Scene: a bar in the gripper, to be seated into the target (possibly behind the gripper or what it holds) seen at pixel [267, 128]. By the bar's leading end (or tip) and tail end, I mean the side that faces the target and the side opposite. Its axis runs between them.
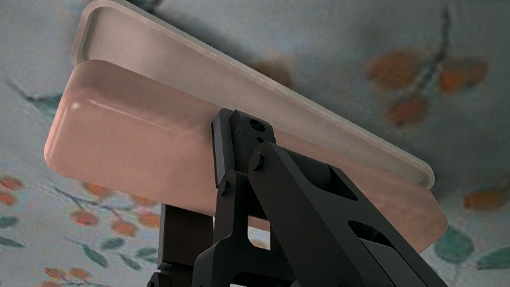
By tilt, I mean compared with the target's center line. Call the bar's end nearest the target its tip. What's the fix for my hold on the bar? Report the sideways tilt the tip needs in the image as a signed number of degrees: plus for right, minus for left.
13°

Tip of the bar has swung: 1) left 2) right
1

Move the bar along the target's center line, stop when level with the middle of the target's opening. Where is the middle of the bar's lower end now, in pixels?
(276, 136)

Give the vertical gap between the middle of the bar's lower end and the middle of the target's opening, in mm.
22.7 mm

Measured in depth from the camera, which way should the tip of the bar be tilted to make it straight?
Toward the camera

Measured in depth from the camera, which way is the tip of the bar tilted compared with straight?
Away from the camera

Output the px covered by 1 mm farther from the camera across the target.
1.5

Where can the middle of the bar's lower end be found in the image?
(273, 168)

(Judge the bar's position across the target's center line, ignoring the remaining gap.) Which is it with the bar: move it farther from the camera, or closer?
Move it closer to the camera, 4.7 mm.

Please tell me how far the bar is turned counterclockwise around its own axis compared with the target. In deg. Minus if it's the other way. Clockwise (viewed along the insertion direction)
-1

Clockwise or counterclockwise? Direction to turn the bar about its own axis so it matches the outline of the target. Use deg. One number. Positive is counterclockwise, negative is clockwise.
1
